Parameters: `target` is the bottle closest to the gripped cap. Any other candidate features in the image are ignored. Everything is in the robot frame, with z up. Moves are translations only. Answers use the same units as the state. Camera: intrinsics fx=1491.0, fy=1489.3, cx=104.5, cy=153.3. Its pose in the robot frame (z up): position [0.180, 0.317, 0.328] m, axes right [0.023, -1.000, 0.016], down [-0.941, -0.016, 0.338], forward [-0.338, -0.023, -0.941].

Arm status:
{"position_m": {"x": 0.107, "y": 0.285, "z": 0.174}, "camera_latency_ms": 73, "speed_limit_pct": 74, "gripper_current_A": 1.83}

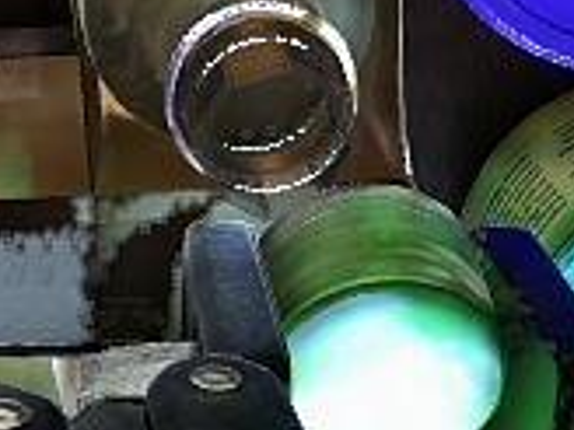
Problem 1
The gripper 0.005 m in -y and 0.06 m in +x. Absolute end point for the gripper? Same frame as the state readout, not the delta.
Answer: {"x": 0.167, "y": 0.280, "z": 0.174}
